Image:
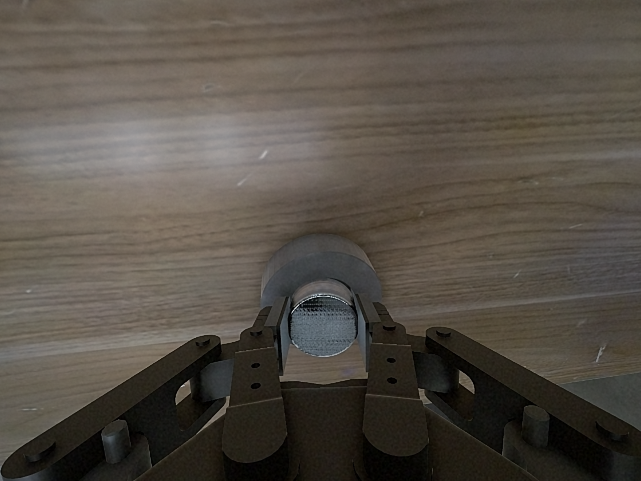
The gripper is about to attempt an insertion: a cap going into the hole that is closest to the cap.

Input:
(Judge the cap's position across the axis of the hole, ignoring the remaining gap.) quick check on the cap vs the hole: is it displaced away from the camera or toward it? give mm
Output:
toward the camera, 3.5 mm

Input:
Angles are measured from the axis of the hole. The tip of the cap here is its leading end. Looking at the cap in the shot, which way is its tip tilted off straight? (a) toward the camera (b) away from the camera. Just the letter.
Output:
b

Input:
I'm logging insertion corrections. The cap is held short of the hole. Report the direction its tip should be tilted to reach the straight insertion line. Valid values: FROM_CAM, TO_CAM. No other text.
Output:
TO_CAM

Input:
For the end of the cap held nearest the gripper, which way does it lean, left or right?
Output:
left

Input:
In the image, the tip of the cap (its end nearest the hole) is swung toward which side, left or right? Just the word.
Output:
right

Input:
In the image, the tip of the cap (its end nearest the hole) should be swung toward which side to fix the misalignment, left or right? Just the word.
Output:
left
